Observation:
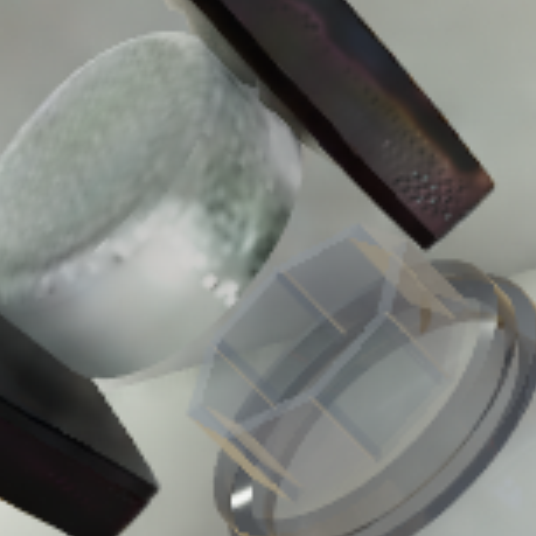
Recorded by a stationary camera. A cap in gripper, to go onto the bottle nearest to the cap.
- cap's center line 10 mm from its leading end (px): (85,167)
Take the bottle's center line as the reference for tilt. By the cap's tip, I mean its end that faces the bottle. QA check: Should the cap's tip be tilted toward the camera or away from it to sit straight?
The tip should be tilted 7° toward the camera.
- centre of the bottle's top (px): (295,327)
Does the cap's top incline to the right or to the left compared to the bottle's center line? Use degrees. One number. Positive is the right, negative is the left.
-4
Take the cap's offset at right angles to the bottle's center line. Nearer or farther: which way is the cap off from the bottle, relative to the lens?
Farther
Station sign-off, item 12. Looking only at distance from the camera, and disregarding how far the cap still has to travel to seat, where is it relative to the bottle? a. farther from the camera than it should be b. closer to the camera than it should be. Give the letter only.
a
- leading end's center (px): (172,241)
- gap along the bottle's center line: 8.3 mm
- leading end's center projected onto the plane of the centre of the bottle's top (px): (241,309)
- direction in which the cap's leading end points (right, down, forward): [0.72, 0.50, 0.48]
